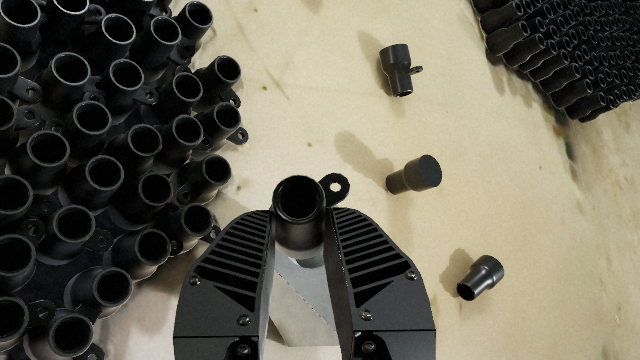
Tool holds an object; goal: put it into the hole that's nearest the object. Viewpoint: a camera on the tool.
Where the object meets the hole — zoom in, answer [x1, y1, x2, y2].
[250, 170, 390, 310]
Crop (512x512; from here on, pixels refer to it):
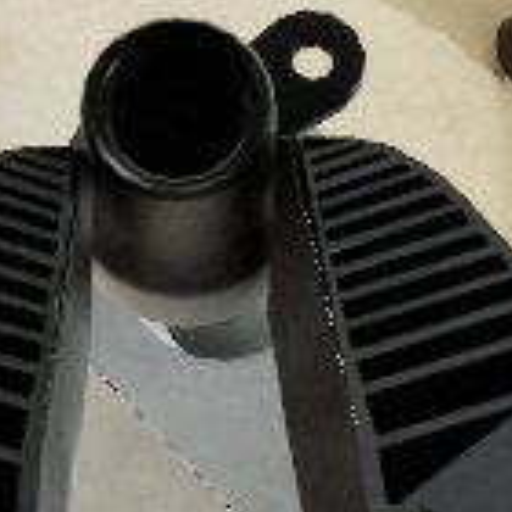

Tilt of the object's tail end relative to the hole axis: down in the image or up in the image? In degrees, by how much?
Up, 5°

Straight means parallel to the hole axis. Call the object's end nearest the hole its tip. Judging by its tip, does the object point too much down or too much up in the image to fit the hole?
down

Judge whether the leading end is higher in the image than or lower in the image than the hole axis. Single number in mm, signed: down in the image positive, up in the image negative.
0

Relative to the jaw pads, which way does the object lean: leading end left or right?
Right

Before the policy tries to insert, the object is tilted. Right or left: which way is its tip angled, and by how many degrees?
Left, 8 degrees

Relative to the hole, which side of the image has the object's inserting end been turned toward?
Left

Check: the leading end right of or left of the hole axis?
Right

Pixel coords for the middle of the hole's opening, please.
[224, 255]

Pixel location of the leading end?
[186, 213]

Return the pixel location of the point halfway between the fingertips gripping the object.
[182, 219]

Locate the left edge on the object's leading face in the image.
[71, 211]

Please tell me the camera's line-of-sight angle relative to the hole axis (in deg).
12°

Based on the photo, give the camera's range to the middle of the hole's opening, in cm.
24.9 cm

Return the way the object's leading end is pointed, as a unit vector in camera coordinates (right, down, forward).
[-0.01, 0.34, 0.94]

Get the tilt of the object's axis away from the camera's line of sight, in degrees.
14°

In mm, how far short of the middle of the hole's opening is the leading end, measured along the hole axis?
Can't tell exactly when looking along the axis: roughly 15 to 41 mm. A look from the side would help.

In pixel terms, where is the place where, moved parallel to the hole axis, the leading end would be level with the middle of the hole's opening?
[229, 256]
